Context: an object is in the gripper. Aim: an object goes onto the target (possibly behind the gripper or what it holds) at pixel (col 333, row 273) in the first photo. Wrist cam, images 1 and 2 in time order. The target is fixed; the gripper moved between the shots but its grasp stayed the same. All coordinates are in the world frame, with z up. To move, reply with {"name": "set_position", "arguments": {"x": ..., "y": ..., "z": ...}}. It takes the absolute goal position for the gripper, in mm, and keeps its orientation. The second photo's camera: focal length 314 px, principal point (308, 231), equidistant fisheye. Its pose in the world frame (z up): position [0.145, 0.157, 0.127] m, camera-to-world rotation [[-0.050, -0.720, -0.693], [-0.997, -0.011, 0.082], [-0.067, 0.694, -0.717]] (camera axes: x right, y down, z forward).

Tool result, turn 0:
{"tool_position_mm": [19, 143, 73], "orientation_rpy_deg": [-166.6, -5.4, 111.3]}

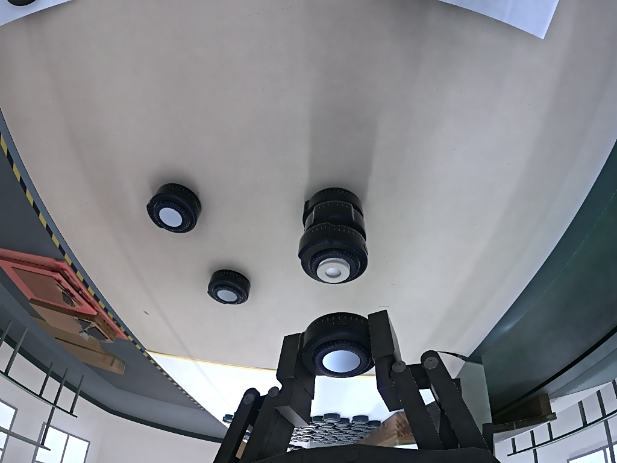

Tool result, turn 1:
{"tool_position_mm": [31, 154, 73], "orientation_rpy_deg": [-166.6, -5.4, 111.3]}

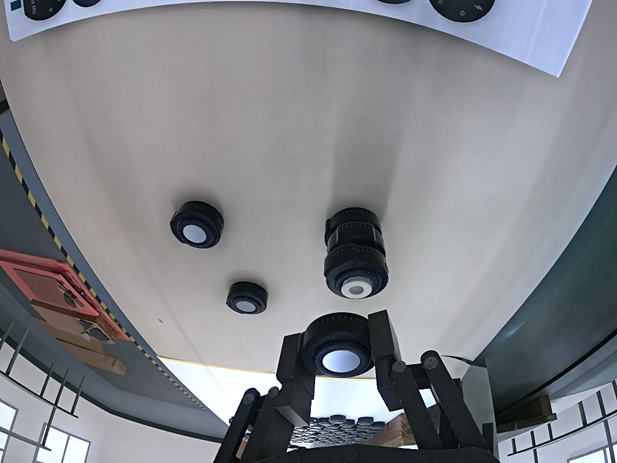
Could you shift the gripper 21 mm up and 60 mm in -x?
{"name": "set_position", "arguments": {"x": -29, "y": 154, "z": 94}}
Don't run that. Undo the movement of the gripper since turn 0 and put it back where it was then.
{"name": "set_position", "arguments": {"x": 19, "y": 143, "z": 73}}
